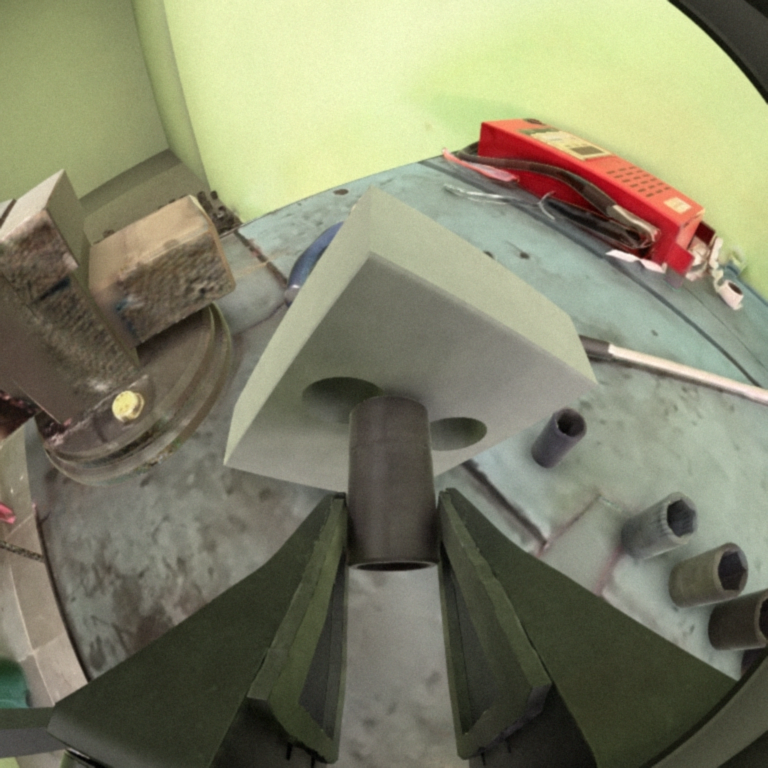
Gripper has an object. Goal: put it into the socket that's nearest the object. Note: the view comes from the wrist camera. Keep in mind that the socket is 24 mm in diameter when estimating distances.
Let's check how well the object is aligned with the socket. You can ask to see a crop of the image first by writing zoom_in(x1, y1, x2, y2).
zoom_in(180, 310, 520, 650)
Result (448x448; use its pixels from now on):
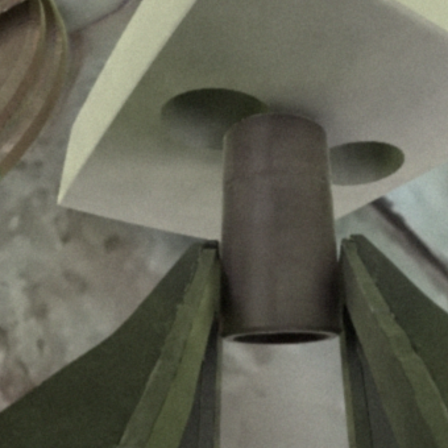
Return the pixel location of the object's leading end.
[275, 137]
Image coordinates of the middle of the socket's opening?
[216, 122]
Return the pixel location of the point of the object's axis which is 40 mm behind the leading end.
[280, 326]
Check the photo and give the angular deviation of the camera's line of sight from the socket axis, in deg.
58°
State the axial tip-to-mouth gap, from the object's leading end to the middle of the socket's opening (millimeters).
1.2 mm
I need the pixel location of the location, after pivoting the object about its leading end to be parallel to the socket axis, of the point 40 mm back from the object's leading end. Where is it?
[281, 326]
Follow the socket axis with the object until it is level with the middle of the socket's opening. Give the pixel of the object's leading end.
[275, 132]
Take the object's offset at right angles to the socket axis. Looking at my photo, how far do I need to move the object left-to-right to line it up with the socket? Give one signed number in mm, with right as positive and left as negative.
-12.5 mm
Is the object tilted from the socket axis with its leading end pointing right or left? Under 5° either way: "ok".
ok
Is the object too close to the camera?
No.
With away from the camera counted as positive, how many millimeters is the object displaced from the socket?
4.3 mm
